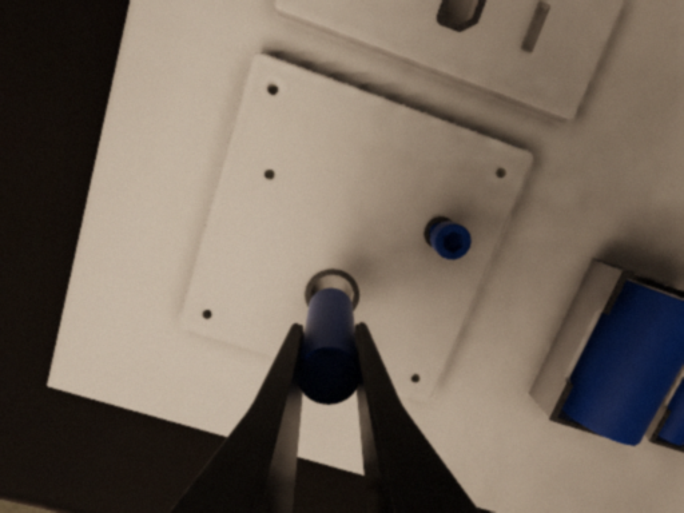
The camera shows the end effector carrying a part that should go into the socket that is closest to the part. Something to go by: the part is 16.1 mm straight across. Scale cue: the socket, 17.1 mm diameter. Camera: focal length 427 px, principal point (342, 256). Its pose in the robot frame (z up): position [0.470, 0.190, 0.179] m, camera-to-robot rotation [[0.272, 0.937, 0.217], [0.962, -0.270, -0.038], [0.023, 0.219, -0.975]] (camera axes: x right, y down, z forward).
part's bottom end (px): (330, 308)
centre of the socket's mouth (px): (332, 295)
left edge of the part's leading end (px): (308, 308)
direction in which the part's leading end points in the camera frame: [-0.01, -0.23, 0.97]
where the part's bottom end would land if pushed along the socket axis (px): (330, 295)
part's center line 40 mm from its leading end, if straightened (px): (330, 357)

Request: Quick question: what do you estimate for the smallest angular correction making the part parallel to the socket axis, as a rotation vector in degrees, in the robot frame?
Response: [-1, -1, 0]

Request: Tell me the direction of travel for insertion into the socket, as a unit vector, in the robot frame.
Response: [0.00, 0.00, -1.00]

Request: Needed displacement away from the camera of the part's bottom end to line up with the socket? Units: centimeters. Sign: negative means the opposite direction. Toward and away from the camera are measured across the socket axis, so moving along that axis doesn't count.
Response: +0.01

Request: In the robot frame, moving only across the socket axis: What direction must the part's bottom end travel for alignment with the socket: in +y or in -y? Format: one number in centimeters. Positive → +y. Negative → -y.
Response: +0.06
